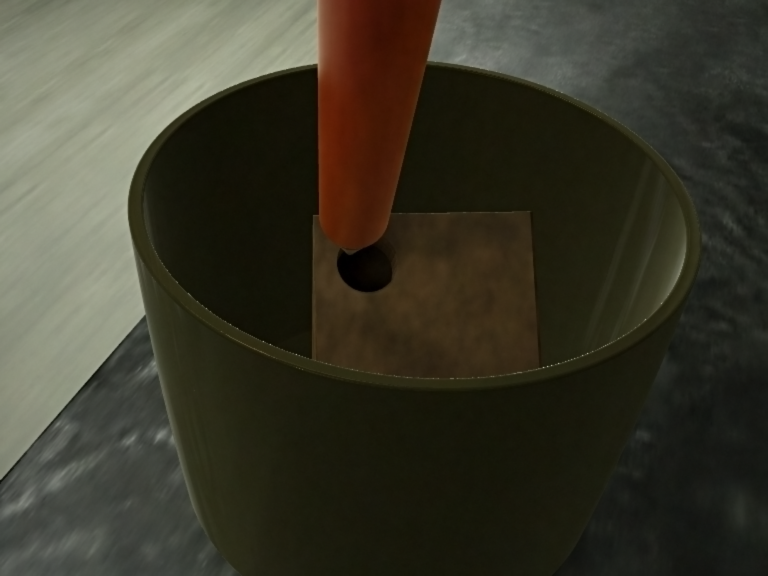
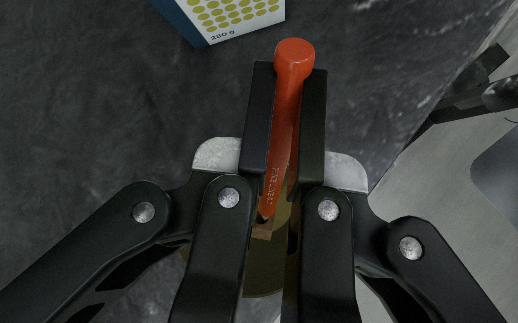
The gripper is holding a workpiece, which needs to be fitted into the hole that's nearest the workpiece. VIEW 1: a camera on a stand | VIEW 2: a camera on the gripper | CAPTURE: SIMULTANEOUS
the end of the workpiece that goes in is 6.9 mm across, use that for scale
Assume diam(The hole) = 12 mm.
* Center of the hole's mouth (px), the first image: [367, 262]
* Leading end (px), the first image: [349, 251]
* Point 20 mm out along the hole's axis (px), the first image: [374, 242]
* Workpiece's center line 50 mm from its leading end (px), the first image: [360, 157]
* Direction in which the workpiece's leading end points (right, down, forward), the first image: [-0.07, 0.23, 0.97]
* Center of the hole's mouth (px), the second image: [260, 216]
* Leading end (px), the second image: [264, 219]
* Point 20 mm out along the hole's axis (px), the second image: [262, 205]
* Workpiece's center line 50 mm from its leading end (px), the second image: [269, 192]
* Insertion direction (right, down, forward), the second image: [-0.05, 0.58, 0.81]
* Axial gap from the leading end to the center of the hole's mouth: 1 mm
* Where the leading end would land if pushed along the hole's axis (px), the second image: [264, 220]
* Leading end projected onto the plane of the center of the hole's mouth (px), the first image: [349, 252]

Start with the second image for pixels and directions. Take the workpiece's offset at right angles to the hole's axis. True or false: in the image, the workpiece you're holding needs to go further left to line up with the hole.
True

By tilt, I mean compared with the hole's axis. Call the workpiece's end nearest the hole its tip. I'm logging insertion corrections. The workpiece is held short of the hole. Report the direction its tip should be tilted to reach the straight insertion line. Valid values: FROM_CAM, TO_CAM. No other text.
TO_CAM

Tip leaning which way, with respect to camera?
Away from the camera.

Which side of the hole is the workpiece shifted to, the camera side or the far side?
The camera side, 2 mm.
